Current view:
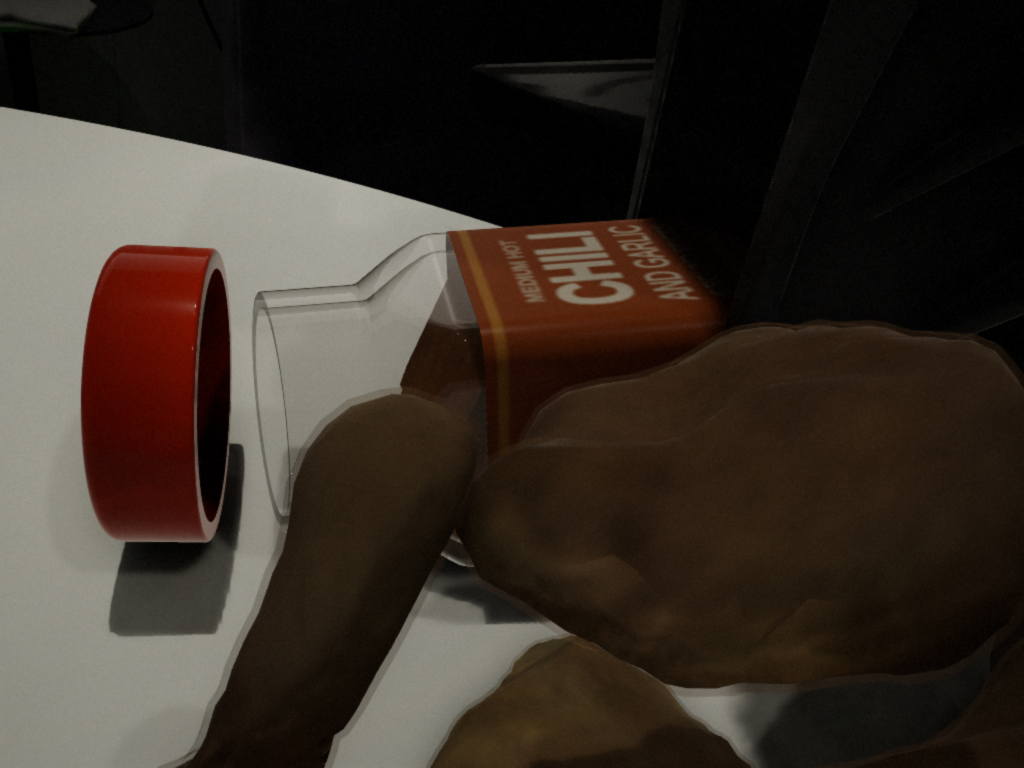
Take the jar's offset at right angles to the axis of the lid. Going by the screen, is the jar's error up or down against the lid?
The error is down on the screen.
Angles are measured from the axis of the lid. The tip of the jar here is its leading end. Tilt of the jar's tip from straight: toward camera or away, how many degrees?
Away, 3°
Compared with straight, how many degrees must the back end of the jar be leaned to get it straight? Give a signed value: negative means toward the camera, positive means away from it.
+3°
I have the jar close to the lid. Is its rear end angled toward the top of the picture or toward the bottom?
Top
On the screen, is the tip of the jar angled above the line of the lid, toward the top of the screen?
No
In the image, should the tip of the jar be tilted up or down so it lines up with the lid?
up
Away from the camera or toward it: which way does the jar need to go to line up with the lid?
toward
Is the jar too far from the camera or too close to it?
Too far from the camera, by 3.3 mm.
